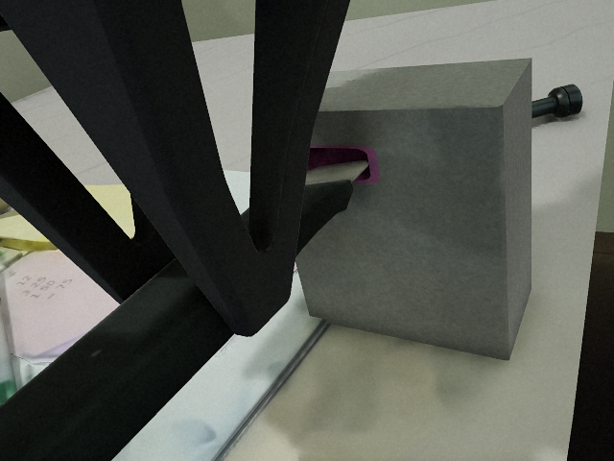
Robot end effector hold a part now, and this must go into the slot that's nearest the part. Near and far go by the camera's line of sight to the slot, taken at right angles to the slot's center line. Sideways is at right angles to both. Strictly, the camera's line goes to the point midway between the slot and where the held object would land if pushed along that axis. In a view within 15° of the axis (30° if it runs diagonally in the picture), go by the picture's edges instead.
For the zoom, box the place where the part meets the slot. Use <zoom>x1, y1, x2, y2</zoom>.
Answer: <zoom>90, 101, 450, 461</zoom>
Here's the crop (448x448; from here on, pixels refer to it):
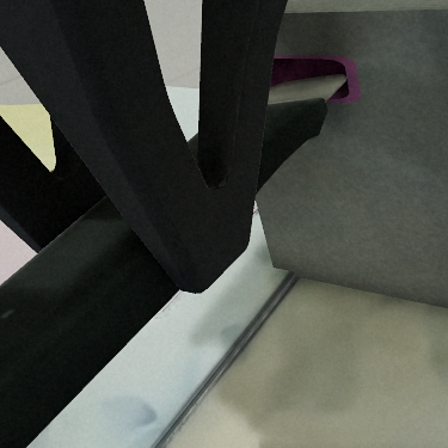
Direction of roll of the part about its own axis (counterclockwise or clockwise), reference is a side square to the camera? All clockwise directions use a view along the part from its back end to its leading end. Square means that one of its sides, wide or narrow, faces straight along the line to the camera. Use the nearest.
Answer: clockwise
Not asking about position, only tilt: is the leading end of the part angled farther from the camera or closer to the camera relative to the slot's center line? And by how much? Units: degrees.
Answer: farther, 1°
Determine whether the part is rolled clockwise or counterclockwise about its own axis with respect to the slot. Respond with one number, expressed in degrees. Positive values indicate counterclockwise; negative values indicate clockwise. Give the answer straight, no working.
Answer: 10
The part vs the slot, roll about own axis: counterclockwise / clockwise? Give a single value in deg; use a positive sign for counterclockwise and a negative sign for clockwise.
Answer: 10
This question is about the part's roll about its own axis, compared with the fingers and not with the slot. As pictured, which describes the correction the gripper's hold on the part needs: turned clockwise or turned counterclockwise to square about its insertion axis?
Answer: It needs to be turned clockwise.
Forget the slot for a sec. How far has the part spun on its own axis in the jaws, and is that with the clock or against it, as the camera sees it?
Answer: 6 degrees against the clock
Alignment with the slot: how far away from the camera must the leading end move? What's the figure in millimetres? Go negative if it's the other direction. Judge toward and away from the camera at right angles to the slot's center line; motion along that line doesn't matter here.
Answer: 5.7
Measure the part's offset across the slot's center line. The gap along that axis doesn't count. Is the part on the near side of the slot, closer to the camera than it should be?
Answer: Yes
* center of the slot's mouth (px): (293, 78)
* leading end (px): (312, 78)
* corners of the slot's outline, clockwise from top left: (240, 57), (343, 59), (350, 100), (249, 95)
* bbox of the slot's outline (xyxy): [240, 57, 350, 100]
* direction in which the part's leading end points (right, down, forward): [0.49, -0.50, 0.71]
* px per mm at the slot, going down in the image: 4.2
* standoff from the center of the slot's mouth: 2.4 mm
